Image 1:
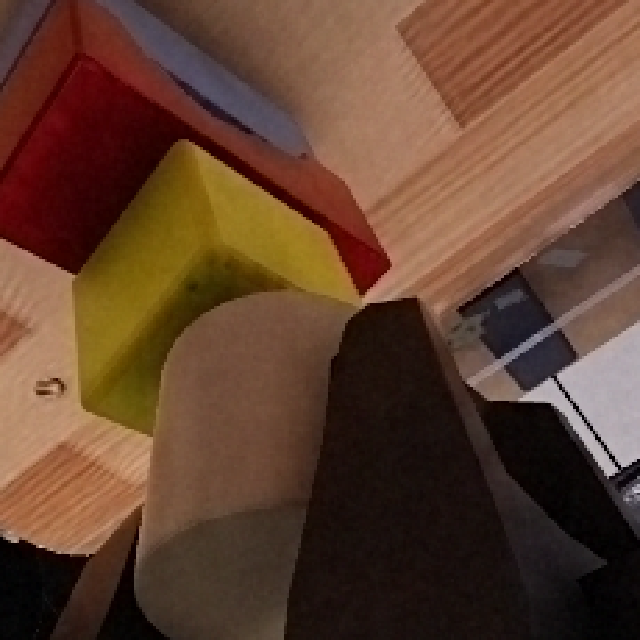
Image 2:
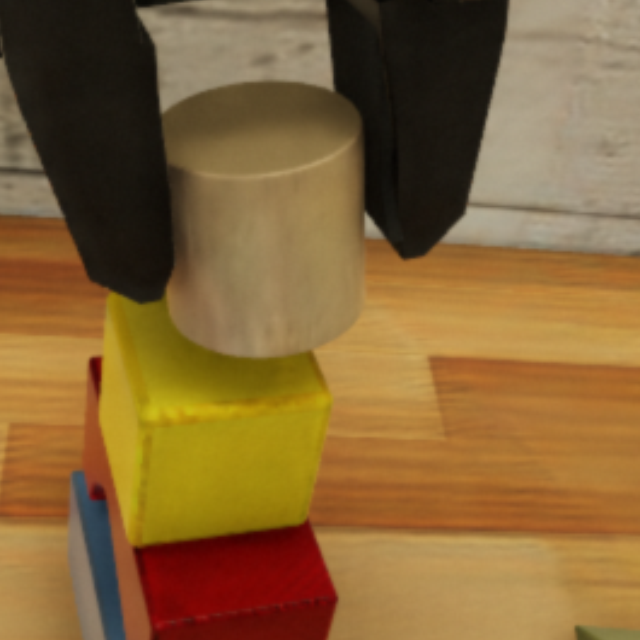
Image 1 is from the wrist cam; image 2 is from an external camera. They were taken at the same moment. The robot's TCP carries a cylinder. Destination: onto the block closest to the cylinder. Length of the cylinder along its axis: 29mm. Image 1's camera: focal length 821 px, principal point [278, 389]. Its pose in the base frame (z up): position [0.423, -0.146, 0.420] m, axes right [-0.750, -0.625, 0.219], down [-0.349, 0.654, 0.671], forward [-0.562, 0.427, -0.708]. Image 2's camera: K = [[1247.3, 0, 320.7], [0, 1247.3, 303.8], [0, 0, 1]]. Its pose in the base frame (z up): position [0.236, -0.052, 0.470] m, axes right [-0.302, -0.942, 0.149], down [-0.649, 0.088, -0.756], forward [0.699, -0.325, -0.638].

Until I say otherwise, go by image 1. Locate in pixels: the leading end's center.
[285, 386]

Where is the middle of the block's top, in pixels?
[235, 381]

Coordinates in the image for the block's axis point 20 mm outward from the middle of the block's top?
[267, 502]

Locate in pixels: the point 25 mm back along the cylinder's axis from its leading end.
[288, 564]

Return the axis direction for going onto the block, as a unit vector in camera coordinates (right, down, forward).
[-0.22, -0.67, 0.71]

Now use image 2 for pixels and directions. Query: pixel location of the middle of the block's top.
[217, 339]

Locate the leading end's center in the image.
[267, 302]

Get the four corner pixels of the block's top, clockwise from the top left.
[104, 286], [280, 271], [335, 396], [142, 419]

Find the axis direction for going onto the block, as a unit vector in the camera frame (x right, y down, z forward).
[-0.15, 0.76, 0.64]

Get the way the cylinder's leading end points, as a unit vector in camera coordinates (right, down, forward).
[0.03, 0.83, 0.55]

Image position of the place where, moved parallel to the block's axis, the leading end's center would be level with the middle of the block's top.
[261, 338]

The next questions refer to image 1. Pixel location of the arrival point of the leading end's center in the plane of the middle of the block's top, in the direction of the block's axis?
[272, 347]

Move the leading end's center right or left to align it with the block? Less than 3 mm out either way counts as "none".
left

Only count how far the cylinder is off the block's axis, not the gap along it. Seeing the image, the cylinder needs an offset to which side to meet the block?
The left

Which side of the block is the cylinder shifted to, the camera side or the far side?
The camera side, 4 mm.

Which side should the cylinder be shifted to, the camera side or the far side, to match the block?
The far side, 4 mm.

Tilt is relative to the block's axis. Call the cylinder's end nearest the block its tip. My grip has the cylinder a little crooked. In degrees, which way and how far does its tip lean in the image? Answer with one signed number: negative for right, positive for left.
-12°

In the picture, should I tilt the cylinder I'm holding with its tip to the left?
Yes

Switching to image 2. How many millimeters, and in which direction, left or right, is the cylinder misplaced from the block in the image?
7 mm, right

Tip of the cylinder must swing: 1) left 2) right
1

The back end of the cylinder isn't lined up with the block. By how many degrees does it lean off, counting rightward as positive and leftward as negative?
-11°
